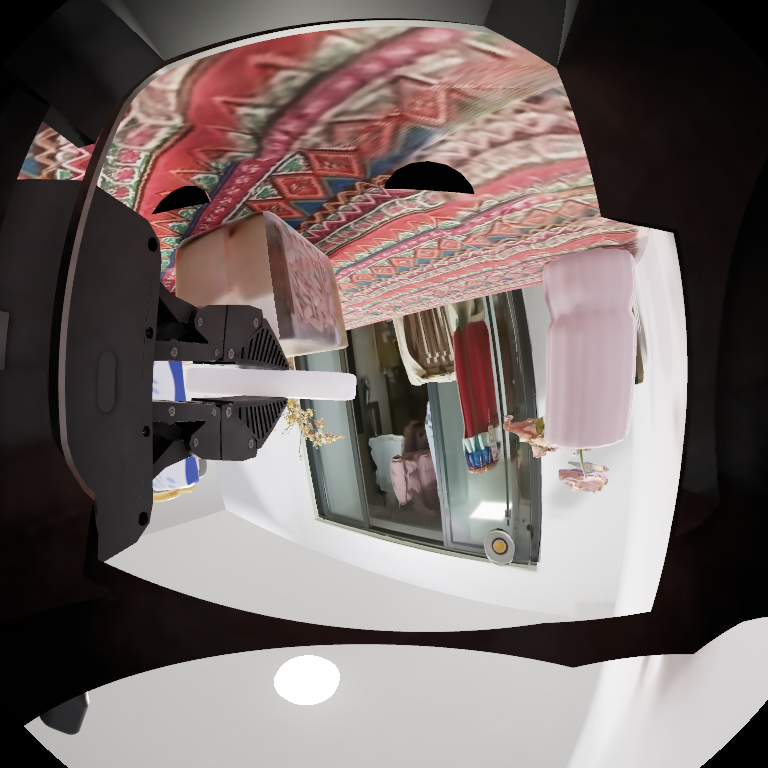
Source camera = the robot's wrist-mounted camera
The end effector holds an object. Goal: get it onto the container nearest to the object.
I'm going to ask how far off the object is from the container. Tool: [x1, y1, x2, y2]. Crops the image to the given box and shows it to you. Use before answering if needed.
[70, 210, 440, 580]
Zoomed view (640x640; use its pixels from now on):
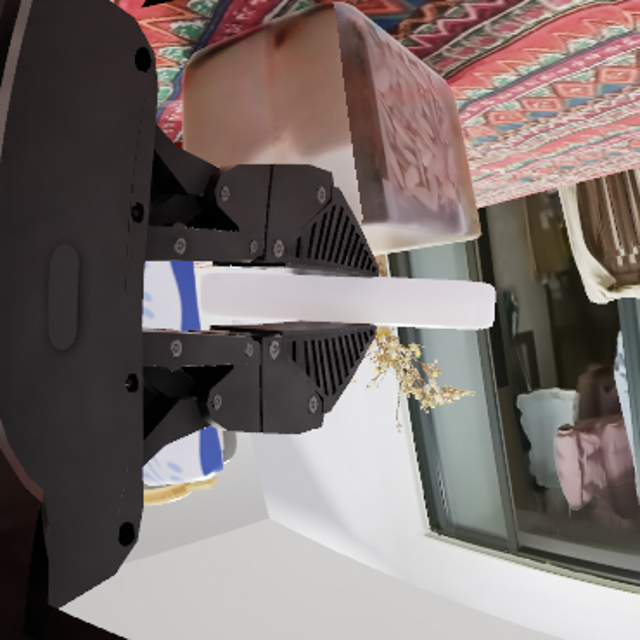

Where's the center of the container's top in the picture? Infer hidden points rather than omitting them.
(353, 246)

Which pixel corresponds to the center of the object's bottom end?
(357, 283)

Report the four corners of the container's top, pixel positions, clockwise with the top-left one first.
(183, 260), (371, 219), (485, 237), (343, 261)

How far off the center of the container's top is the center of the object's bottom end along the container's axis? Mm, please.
21 mm

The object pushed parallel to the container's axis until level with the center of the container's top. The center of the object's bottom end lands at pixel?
(353, 242)

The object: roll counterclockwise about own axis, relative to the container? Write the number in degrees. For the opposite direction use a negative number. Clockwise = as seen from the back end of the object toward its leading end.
-17

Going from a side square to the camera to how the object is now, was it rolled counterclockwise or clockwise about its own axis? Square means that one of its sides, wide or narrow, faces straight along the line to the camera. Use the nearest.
counterclockwise

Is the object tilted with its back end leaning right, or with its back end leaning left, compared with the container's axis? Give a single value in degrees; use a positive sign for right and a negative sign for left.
-10

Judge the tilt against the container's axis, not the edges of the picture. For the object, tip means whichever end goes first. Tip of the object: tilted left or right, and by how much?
Right by 10°
